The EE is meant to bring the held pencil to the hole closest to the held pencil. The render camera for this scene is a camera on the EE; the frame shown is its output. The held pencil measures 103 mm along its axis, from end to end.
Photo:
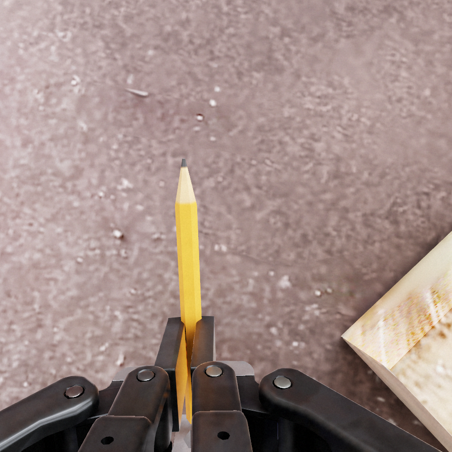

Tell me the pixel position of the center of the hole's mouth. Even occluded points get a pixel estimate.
(195, 438)

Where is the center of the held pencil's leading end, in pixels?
(196, 417)

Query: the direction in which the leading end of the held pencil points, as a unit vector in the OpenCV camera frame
[0.03, 0.98, 0.21]

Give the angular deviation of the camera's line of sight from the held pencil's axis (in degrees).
50

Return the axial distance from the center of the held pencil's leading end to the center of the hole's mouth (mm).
6.2

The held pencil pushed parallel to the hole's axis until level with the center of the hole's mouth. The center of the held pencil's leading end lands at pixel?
(196, 430)

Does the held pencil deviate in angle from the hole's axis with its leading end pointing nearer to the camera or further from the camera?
nearer

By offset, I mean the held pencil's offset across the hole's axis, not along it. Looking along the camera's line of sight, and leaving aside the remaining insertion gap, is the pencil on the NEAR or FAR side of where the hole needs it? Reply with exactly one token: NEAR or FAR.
FAR

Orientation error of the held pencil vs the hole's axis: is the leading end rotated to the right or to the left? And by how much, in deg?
1 degree right
